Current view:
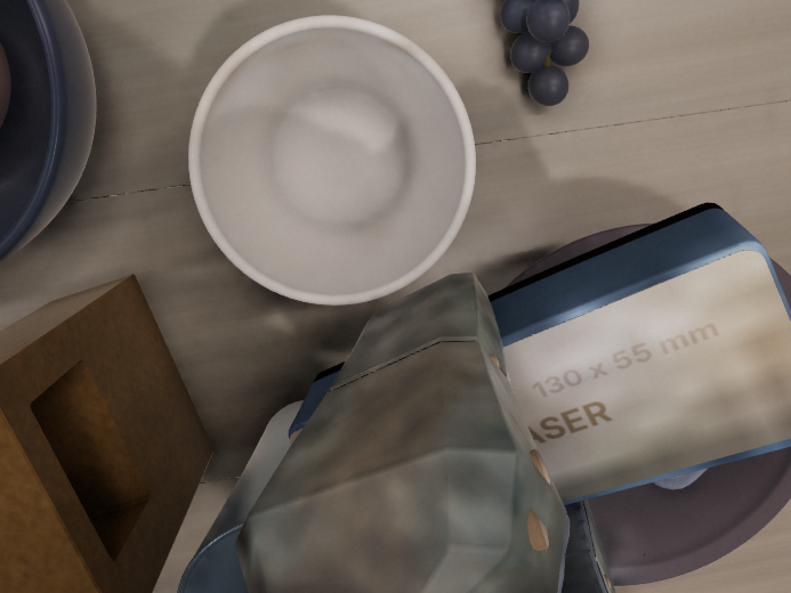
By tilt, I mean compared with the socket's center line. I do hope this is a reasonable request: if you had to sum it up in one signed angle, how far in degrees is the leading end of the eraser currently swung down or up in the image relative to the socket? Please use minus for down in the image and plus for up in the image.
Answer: -3°
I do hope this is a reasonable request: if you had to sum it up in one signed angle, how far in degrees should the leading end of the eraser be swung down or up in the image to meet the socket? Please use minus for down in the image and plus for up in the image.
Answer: +3°
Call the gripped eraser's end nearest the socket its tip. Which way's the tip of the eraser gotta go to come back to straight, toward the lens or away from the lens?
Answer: Toward
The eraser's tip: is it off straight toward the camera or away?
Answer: Away, by 20°.
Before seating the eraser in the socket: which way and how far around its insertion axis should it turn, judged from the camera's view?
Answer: clockwise 3°
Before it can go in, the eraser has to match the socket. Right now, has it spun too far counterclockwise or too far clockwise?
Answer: counterclockwise
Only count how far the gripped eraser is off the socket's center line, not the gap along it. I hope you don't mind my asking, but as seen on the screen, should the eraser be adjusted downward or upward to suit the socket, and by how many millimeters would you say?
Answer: Upward, 27.0 mm
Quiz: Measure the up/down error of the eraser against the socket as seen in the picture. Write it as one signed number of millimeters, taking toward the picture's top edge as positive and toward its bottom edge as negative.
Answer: -27.0 mm
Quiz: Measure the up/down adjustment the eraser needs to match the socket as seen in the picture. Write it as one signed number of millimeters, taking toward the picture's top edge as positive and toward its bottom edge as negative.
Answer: +27.0 mm
